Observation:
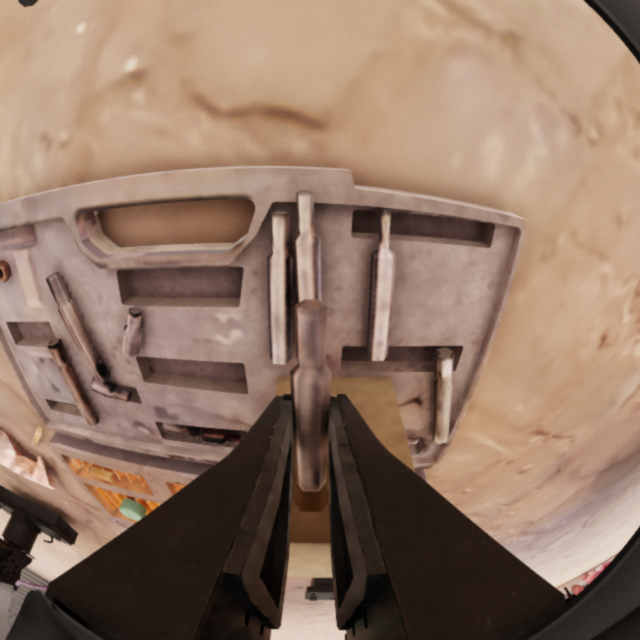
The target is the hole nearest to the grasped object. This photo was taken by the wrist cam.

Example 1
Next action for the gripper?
Move the grasped object 3 mm toward the camera. Then slide it straight in.
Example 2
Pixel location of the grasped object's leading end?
(311, 481)
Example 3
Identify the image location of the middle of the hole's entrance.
(311, 496)
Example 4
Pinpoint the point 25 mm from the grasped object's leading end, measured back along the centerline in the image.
(310, 441)
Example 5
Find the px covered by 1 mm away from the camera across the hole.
2.2
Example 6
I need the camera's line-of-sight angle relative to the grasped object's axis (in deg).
33°
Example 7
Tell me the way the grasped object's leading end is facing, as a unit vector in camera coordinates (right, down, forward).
[-0.02, 0.88, 0.48]
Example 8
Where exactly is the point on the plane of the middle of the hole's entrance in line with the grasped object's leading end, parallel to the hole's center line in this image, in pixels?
(310, 489)
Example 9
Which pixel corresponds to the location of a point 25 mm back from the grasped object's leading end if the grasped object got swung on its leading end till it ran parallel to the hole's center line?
(311, 443)
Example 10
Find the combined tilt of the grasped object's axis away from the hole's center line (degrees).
2°
